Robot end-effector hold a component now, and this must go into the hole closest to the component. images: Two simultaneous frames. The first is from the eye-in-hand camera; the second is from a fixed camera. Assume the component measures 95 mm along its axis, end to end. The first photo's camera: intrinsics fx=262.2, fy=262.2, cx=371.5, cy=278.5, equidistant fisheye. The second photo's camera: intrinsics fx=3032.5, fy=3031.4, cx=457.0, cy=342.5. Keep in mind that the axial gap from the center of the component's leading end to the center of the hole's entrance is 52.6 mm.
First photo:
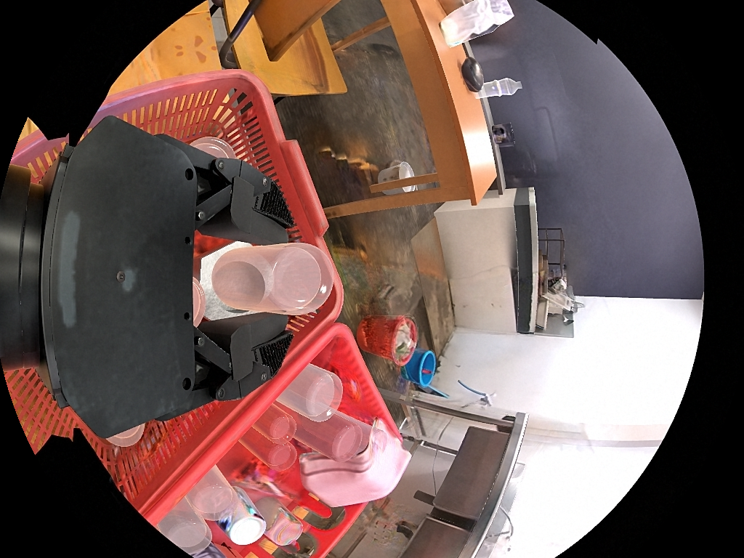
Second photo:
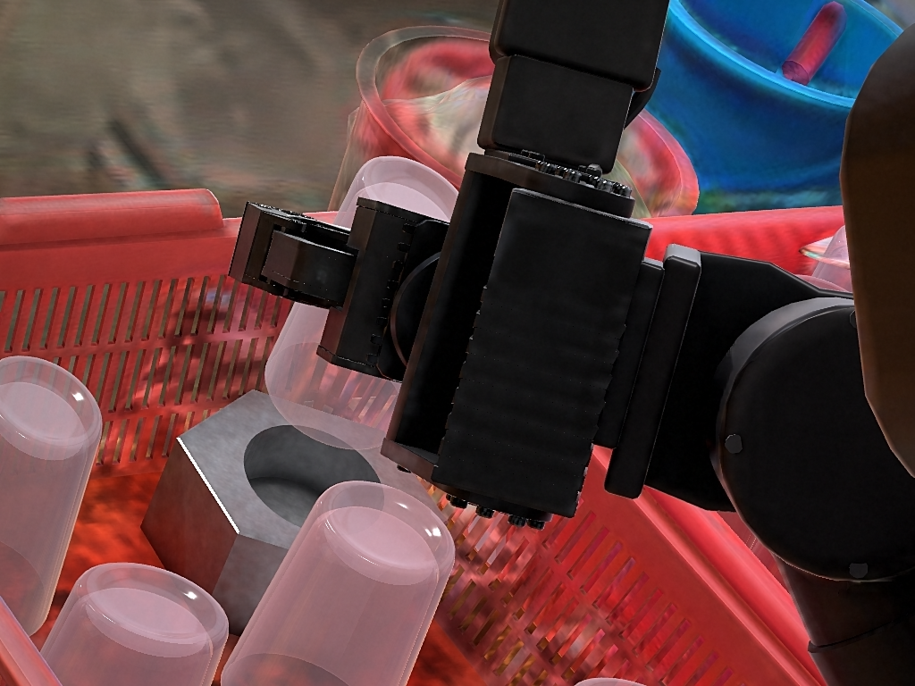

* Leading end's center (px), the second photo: (334, 395)

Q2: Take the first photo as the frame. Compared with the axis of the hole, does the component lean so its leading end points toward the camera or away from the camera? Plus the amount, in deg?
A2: Away, 2°

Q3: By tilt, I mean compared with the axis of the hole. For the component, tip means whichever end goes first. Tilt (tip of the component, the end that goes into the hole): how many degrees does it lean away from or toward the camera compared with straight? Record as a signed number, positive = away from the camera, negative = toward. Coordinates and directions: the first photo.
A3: 2°
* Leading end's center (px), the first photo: (244, 278)
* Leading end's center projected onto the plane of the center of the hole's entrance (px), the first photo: (224, 277)

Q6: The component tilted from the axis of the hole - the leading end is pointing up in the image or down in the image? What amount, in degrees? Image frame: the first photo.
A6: 0°
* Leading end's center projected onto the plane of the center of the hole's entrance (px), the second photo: (287, 501)
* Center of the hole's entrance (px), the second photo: (314, 479)
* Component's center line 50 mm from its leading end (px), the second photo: (378, 292)

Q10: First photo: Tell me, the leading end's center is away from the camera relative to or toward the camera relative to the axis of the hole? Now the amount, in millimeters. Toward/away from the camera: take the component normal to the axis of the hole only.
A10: Toward, 20.1 mm
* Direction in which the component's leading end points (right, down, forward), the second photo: [-0.35, 0.77, 0.54]
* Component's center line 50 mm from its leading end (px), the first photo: (271, 279)
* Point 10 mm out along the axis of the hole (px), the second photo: (322, 459)
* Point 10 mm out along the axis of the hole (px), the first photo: (243, 287)
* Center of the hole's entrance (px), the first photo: (239, 287)
